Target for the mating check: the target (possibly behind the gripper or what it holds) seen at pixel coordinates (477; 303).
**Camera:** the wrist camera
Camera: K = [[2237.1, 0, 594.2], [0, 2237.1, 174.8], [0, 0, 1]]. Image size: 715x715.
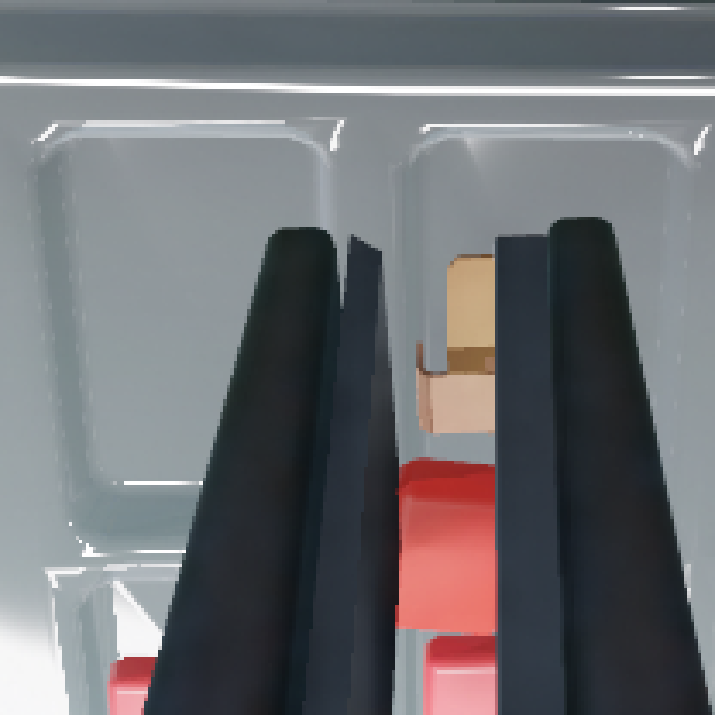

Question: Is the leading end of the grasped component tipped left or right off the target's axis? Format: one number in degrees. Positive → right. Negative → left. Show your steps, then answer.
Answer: Leading end at [451, 521]
10 mm back along its center line: [449, 630]
If it were straight, that would be at [453, 627]
The difference has a component of 4.2 px left
At about 16.57 px/mm, that's 4.2 / 16.57 = 0.3 mm
Its back end leans asin(0.3 / 10) = 2° that way, so its leading end points right
Final answer: 2
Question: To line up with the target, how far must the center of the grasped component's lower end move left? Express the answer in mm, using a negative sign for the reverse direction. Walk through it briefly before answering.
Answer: Leading end at [451, 521], target at [477, 303]
Gap along the axis ≈ 22.5 mm
Pushed straight on, it lands at [448, 322]
Its miss has a component of 29.7 px left
Scale that way ≈ 13.77 px/mm
Offset = 29.7 / 13.77 = 2.2 mm
Final answer: -2.2
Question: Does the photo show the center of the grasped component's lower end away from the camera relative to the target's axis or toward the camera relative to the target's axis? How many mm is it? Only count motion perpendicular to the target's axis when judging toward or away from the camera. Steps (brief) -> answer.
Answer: Leading end at [451, 521], target at [477, 303]
Gap along the axis ≈ 22.5 mm
Pushed straight on, it lands at [448, 322]
Its miss has a component of 17.4 px away from the camera
Scale that way ≈ 11.36 px/mm
Offset = 17.4 / 11.36 = 1.5 mm
Final answer: Away, 1.5 mm
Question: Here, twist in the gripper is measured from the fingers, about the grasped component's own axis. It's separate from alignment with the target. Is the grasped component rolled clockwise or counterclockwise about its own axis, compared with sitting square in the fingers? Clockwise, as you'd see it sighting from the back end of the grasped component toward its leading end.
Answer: Clockwise
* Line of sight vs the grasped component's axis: 41°
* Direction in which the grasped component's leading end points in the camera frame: [-0.04, -0.53, 0.85]
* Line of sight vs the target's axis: 34°
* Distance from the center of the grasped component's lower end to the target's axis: 2.6 mm
